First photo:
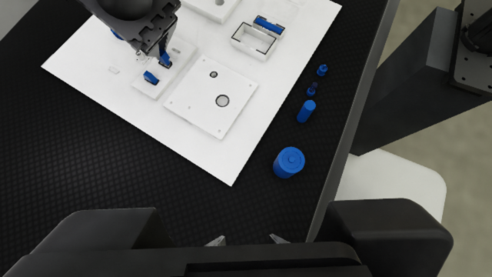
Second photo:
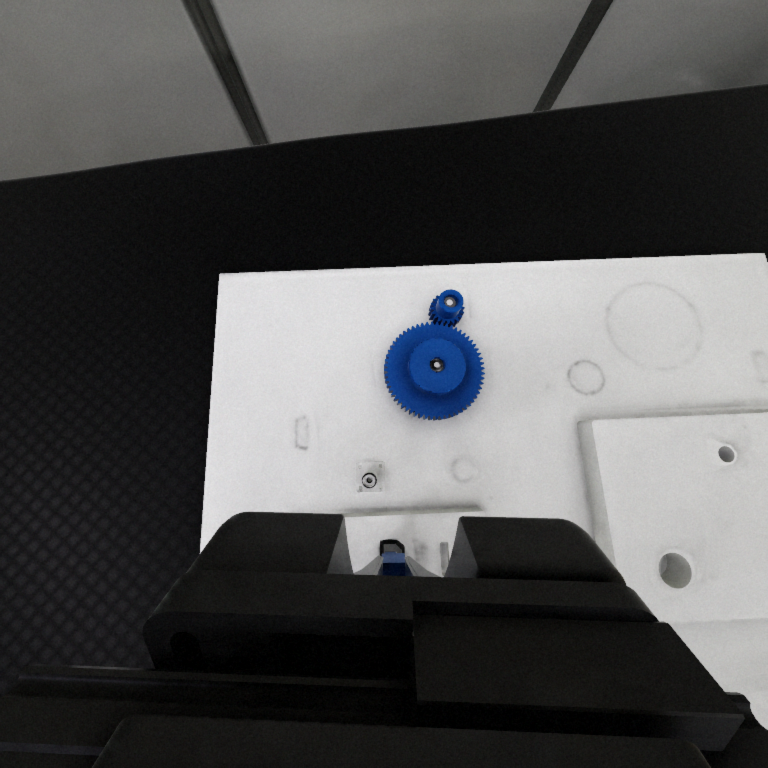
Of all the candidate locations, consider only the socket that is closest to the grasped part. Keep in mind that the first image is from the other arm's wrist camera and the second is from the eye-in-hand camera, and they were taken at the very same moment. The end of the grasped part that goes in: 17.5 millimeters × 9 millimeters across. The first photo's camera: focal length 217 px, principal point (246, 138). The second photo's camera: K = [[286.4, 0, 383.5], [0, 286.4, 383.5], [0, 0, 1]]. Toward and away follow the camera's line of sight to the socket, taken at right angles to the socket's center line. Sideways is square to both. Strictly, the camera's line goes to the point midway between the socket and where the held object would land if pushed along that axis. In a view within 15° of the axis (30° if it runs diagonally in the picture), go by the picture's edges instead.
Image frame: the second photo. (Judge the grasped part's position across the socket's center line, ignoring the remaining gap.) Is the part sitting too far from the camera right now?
Yes
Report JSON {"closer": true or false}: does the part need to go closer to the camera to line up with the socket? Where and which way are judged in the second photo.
{"closer": true}
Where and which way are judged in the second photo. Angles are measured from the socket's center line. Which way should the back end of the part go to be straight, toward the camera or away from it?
Away from the camera, by 5°.
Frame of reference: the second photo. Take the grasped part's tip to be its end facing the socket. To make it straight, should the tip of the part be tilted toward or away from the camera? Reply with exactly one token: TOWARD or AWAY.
TOWARD
